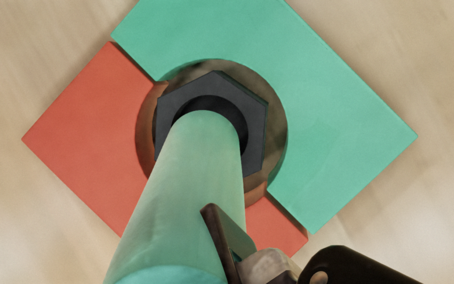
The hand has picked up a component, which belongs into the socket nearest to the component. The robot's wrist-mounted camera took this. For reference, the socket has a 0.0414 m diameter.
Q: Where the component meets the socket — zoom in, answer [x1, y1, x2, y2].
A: [60, 50, 290, 280]
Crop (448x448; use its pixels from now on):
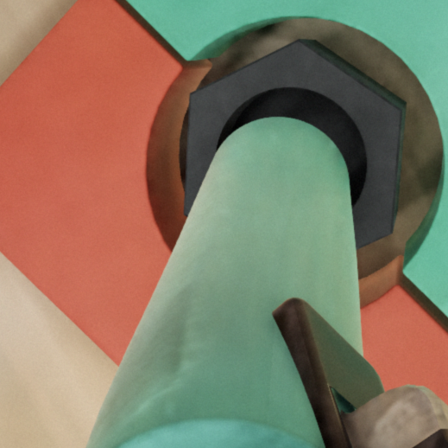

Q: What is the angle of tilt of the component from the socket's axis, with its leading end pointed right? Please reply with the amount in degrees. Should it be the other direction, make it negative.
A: -6

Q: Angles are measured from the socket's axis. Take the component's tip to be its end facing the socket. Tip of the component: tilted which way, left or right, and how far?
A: 6° to the left

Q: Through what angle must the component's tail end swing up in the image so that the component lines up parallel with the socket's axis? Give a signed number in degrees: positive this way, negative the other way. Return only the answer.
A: 8

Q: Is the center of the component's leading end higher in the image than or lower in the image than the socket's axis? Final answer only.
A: lower

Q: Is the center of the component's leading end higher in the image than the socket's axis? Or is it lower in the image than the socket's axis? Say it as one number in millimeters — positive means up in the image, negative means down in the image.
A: -4.7

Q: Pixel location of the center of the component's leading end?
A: (279, 184)

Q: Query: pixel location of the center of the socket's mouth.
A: (290, 163)

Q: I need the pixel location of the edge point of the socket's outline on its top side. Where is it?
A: (290, 86)

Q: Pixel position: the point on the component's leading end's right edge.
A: (349, 182)

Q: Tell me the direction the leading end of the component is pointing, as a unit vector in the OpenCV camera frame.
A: [0.00, -0.28, 0.96]

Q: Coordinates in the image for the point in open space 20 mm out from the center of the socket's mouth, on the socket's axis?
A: (278, 172)

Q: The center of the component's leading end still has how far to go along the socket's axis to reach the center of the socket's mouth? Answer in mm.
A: Can't tell exactly from nearly end-on: about 3 to 30 mm. A look from the side would settle it.

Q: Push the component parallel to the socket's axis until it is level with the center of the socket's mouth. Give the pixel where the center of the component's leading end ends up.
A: (282, 180)

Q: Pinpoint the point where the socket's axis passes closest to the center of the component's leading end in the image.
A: (287, 166)
